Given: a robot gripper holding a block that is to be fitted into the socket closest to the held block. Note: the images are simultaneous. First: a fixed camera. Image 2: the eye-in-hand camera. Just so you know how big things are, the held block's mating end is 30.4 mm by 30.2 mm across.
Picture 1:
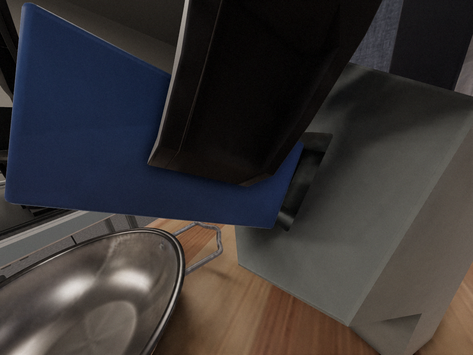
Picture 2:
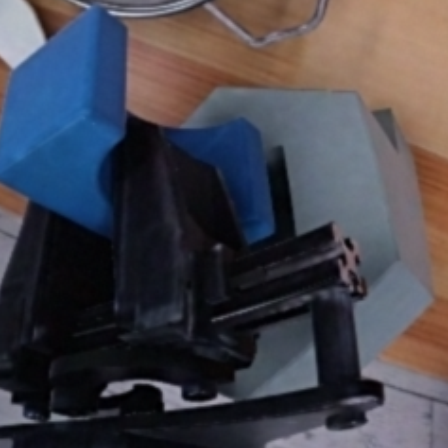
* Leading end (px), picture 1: (264, 176)
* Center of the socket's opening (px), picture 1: (278, 171)
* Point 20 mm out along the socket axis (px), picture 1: (237, 155)
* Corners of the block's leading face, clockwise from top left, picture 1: (257, 139), (308, 144), (274, 230), (237, 196)
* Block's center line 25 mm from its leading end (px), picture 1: (206, 159)
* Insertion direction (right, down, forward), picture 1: [0.87, 0.28, 0.40]
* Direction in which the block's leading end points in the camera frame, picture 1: [0.86, 0.23, 0.46]
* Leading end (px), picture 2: (220, 202)
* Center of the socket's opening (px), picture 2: (231, 224)
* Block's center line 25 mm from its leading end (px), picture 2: (157, 161)
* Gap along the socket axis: 5.4 mm
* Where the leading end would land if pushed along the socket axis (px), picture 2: (231, 210)
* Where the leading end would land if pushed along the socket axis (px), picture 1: (274, 180)
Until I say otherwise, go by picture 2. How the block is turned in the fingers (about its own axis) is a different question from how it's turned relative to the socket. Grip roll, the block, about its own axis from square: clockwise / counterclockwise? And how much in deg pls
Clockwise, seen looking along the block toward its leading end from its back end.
1 deg counterclockwise
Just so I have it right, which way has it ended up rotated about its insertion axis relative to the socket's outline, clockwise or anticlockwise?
Anticlockwise
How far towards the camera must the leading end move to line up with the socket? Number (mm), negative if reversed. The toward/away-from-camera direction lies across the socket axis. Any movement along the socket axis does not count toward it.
2.8
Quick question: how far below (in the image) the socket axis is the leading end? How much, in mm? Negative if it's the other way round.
-2.8
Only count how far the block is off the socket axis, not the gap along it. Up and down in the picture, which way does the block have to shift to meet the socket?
Down
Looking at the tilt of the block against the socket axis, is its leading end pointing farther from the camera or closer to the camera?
Closer
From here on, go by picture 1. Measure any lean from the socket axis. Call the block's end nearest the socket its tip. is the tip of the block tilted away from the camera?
yes
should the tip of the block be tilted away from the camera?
no
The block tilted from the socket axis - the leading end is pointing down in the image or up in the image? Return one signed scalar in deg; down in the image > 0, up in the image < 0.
-2
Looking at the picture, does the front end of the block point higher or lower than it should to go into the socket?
higher
